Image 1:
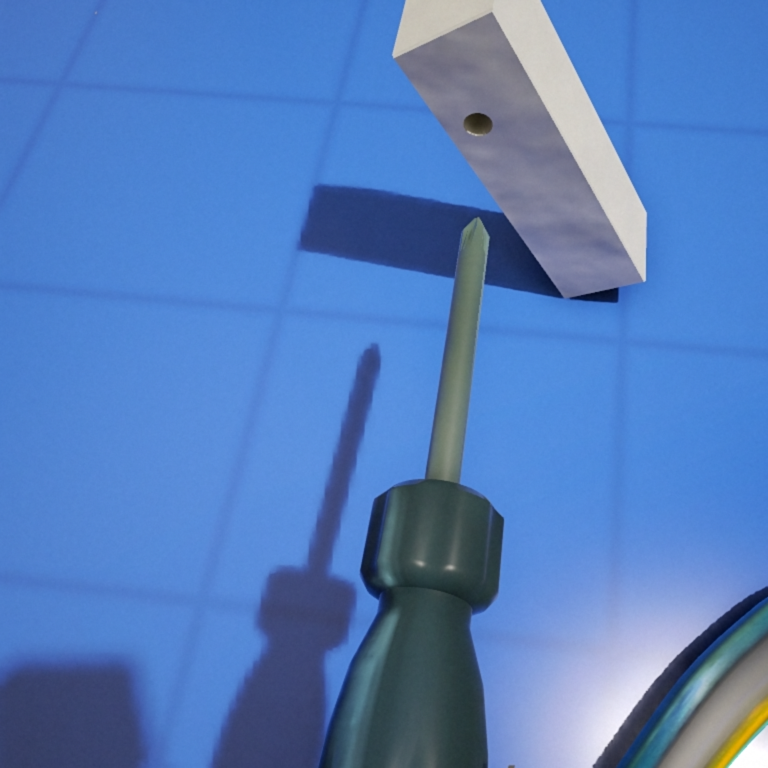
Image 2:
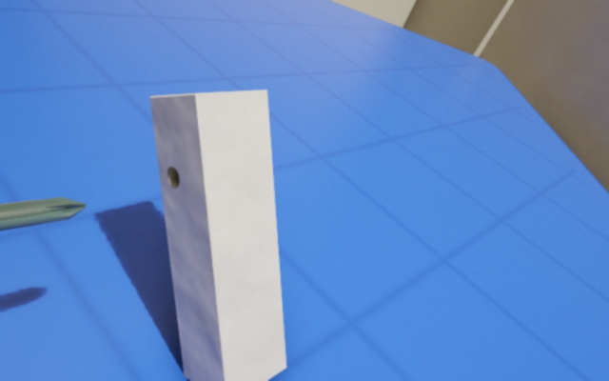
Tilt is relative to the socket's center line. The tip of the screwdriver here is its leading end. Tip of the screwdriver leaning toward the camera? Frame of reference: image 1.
No
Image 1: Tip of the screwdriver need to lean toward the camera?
Yes
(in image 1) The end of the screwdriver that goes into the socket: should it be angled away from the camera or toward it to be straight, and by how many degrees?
Toward the camera, 6°
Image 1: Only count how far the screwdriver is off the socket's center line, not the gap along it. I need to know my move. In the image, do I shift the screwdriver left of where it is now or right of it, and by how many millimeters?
Left of it, 3.2 mm
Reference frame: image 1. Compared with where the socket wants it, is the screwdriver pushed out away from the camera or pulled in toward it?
Pushed out
